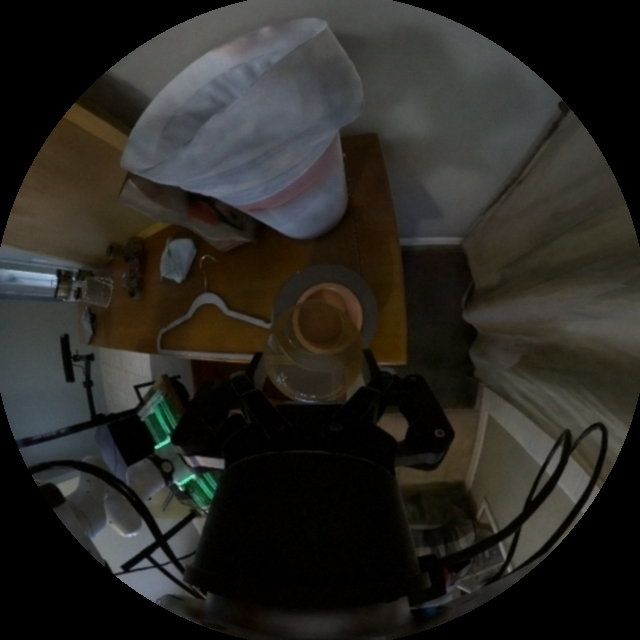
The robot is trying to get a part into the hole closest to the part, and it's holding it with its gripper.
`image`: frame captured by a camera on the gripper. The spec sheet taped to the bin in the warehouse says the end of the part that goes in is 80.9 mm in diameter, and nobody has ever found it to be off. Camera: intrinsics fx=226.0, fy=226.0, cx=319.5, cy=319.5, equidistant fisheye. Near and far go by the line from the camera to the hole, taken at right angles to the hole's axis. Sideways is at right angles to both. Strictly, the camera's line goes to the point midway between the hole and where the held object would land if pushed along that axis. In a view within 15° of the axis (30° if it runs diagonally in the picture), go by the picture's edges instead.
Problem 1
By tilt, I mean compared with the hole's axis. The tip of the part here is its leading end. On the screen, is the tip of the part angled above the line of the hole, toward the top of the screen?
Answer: Yes
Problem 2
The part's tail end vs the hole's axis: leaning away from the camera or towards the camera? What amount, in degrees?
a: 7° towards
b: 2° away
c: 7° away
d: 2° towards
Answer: a
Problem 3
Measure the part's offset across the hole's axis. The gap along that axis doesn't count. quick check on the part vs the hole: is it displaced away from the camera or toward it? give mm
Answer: toward the camera, 22 mm
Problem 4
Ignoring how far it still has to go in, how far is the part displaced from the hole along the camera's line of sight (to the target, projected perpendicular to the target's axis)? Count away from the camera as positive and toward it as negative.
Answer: -22 mm
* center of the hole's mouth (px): (329,319)
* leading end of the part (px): (314,327)
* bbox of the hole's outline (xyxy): [297, 287, 357, 350]
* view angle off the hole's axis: 18°
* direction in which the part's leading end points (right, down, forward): [-0.01, -0.30, 0.95]
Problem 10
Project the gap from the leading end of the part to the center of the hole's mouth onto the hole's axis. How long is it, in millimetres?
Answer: Hard to tell from this far: roughly 24 to 55 mm. A closer look would help.
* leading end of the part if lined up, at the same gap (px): (337,323)
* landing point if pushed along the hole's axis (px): (308,323)
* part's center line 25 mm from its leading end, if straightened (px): (319,332)
